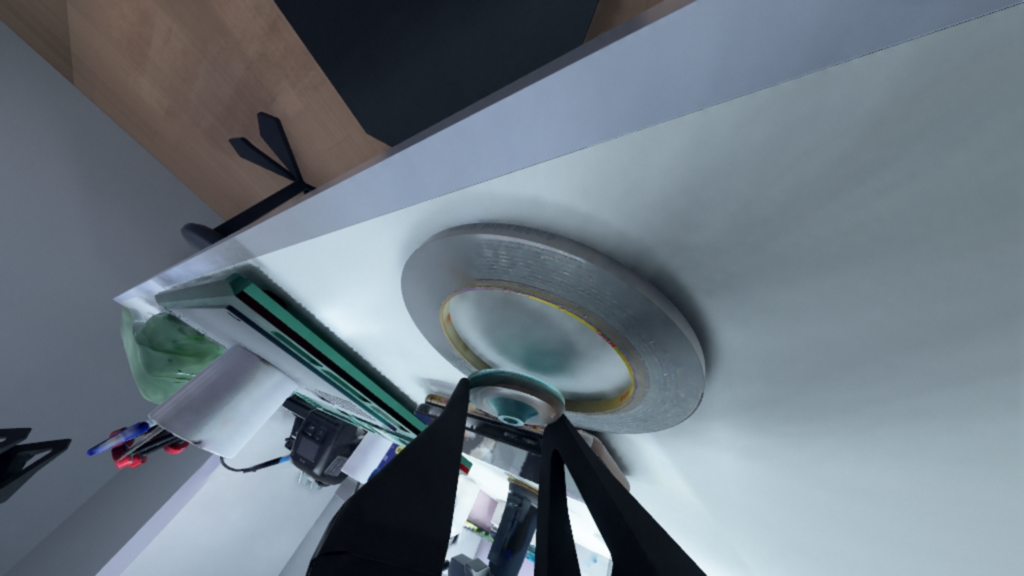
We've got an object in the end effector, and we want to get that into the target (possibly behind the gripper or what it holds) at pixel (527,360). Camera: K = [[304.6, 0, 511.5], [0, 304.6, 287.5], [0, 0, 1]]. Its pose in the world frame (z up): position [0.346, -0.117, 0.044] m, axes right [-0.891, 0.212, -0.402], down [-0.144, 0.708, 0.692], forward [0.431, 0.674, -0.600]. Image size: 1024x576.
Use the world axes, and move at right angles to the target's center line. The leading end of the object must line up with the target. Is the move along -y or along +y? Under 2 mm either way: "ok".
-y
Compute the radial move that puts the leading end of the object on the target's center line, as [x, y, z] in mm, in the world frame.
[-6.5, -16.6, 0.0]
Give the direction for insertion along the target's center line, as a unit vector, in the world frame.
[0.00, 0.00, -1.00]
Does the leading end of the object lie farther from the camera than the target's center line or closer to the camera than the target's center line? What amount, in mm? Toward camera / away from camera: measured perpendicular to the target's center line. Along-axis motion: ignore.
farther, 17.9 mm
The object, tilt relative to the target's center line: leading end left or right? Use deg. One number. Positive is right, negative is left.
-11
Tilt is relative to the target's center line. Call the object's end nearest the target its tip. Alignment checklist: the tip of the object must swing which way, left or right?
right
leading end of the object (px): (515, 388)
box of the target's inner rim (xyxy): [442, 290, 631, 412]
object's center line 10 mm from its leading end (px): (510, 411)
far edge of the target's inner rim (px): (513, 392)
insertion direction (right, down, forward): [0.40, -0.69, 0.60]
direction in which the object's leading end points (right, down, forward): [0.23, -0.75, 0.62]
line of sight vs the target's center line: 64 degrees
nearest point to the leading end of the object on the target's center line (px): (522, 372)
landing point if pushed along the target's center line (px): (521, 376)
